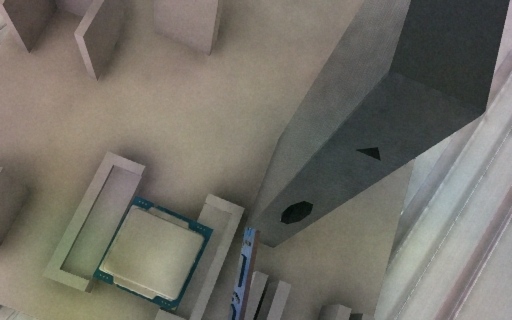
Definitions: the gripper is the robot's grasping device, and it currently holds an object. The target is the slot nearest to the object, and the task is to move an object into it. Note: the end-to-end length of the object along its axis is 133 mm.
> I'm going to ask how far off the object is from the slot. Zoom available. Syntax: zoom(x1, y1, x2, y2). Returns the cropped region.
zoom(160, 30, 450, 320)
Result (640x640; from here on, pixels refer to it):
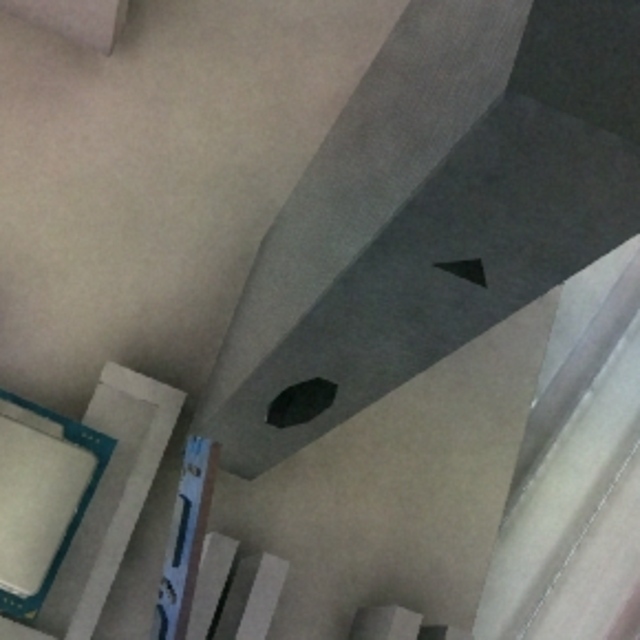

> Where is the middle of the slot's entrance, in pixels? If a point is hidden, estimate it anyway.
[298, 405]

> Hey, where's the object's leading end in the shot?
[203, 438]

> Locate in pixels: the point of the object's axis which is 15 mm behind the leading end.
[182, 552]

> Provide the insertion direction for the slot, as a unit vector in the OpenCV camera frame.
[0.35, -0.87, 0.34]

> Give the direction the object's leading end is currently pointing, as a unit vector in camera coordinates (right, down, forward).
[0.19, -0.97, 0.13]

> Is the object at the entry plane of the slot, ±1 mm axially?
no

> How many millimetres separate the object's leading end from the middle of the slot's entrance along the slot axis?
12.6 mm

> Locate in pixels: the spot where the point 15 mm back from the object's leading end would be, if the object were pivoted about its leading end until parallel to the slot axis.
[162, 546]

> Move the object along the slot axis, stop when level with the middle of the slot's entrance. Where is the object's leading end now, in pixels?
[235, 354]

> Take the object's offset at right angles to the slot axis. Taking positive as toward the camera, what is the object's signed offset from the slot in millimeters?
+13.3 mm

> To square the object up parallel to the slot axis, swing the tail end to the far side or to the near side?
near side

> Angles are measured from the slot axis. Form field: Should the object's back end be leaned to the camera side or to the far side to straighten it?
The back end should be leaned 13° to the camera side.

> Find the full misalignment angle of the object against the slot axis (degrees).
16
